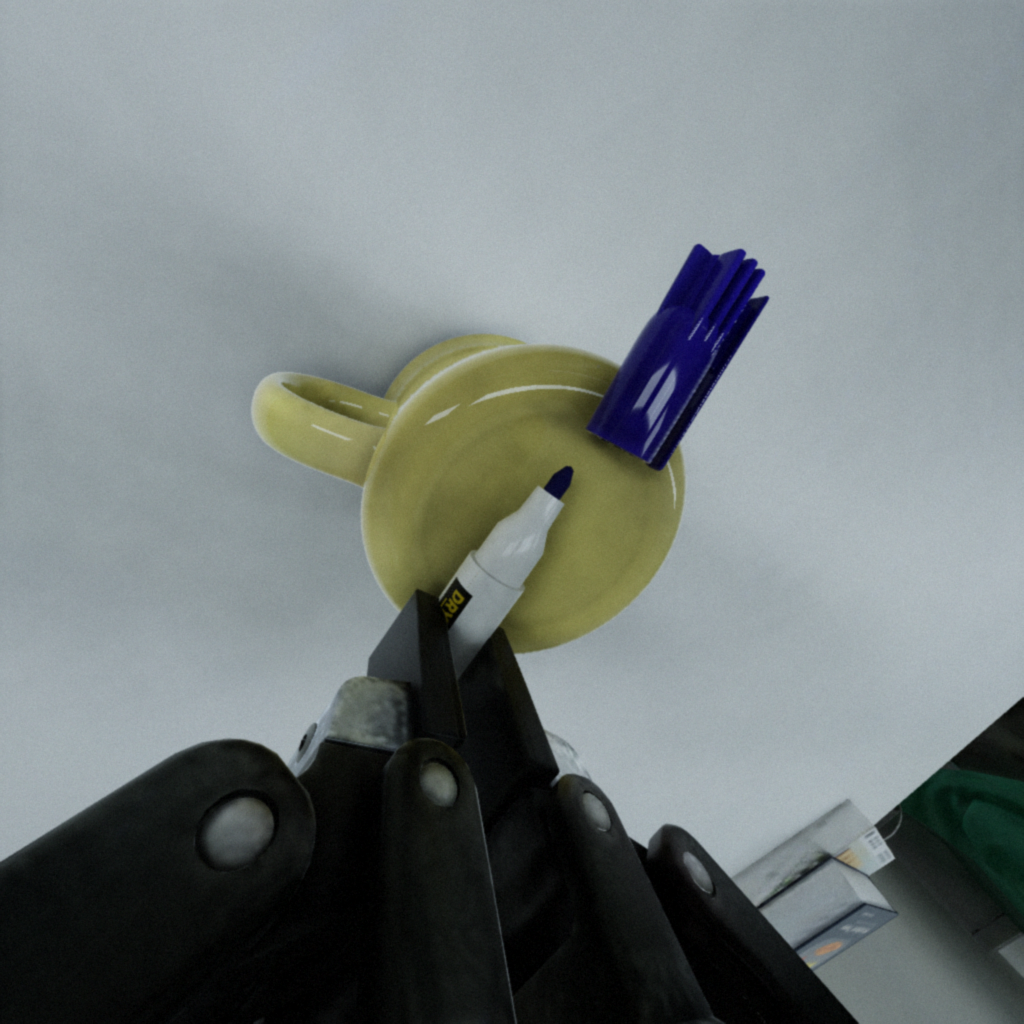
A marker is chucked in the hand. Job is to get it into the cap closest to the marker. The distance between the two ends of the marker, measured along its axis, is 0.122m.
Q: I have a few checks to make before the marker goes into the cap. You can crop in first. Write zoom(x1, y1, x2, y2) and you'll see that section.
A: zoom(470, 330, 700, 560)
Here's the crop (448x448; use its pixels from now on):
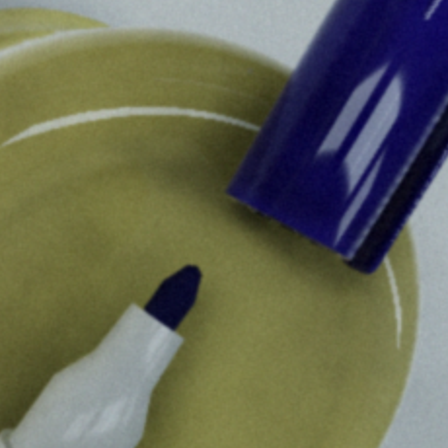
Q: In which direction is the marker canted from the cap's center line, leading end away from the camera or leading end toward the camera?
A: away
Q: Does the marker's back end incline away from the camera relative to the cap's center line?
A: no
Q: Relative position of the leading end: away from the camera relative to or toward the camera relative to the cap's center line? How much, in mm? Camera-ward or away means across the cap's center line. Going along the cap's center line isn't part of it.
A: Can't tell exactly from this view: probably between 15 mm toward and 7 mm away. A closer look or another angle would help.
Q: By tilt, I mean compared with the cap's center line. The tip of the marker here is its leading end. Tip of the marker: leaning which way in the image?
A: Right
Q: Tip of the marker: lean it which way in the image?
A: Left
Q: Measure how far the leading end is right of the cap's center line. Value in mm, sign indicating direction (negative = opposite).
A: -6
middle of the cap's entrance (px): (285, 227)
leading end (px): (197, 265)
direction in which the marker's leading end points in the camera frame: [0.57, -0.81, -0.12]
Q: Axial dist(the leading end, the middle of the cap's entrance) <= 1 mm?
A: no
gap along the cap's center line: 8 mm
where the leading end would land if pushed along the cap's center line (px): (234, 199)
